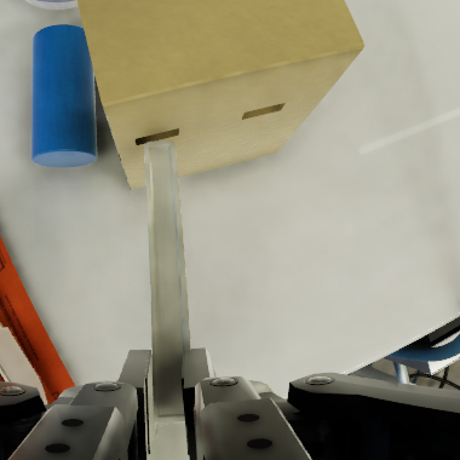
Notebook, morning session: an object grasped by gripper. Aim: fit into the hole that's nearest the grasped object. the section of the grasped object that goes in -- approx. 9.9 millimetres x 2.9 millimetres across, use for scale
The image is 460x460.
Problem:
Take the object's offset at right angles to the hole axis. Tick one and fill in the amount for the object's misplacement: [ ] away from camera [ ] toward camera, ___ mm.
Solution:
Toward camera, 5 mm
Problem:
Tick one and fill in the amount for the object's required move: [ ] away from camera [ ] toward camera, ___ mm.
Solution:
Away from camera, 5 mm
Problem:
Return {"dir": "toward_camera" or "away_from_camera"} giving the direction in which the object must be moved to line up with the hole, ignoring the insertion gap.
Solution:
{"dir": "away_from_camera"}
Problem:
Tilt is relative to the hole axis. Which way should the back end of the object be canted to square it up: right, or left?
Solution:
It should be canted right.
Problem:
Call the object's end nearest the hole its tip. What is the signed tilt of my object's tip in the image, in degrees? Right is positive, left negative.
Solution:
11°
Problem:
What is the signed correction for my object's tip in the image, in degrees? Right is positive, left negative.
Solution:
-11°
